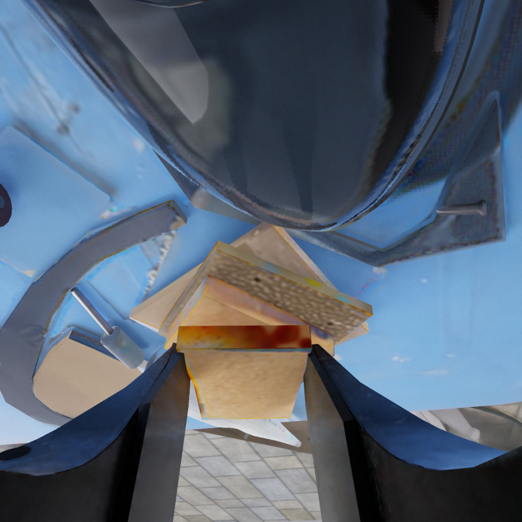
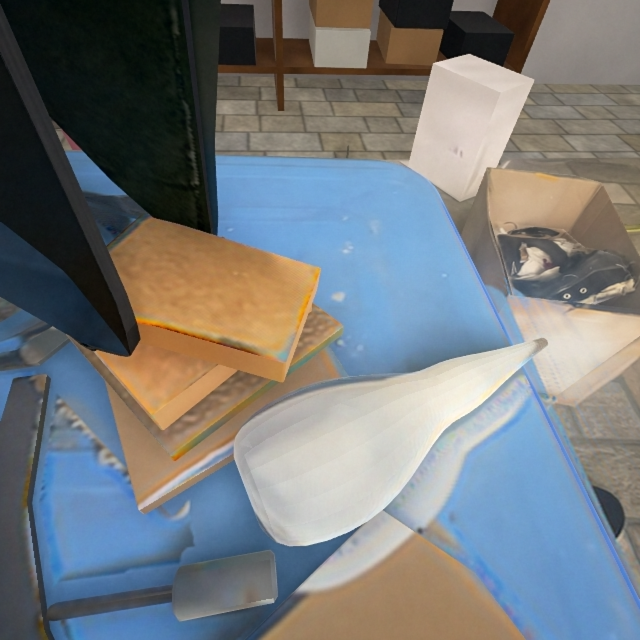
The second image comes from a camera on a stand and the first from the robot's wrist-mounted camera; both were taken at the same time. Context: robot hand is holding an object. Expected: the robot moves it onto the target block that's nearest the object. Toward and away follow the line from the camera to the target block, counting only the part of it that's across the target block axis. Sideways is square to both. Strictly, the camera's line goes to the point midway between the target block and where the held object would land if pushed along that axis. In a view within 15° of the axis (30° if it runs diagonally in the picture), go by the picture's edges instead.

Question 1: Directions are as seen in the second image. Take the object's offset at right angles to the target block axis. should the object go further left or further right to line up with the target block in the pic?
further left
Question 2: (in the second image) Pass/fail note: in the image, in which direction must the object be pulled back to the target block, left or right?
Left
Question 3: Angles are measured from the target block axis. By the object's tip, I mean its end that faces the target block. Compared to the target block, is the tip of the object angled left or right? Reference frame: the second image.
Left.
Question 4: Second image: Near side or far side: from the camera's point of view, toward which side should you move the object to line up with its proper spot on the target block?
Far side
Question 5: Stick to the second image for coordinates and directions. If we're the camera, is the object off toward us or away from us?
toward us
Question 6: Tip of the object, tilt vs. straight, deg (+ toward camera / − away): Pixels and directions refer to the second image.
1.7°
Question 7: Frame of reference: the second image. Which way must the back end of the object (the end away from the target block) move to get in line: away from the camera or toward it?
Toward it
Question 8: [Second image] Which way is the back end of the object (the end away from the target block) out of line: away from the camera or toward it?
Away from the camera
